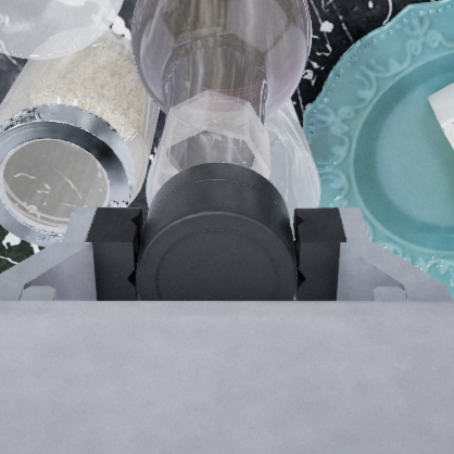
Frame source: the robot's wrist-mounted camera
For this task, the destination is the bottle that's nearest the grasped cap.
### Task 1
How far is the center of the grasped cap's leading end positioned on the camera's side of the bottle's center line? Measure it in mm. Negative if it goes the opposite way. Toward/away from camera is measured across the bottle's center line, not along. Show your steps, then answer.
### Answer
Leading end at (218, 225), bottle at (211, 177)
Gap along the axis ≈ 14.4 mm
Pushed straight on, it lands at (220, 192)
Its miss has a component of 14.4 px away from the camera
Scale that way ≈ 3.45 px/mm
Offset = 14.4 / 3.45 = 4.2 mm
Answer: -4.2
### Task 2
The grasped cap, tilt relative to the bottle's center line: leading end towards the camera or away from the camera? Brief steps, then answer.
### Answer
If it were straight, the grasped cap would be seen about 35° from end-on
It's seen about 30° from end-on
Its rear end leans 35 - 30 = 5° towards the camera, so its leading end points away from the camera
Answer: Away
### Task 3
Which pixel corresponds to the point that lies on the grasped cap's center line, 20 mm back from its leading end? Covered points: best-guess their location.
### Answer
(217, 274)
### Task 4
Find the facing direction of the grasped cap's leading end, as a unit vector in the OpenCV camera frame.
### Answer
[-0.02, -0.40, 0.92]
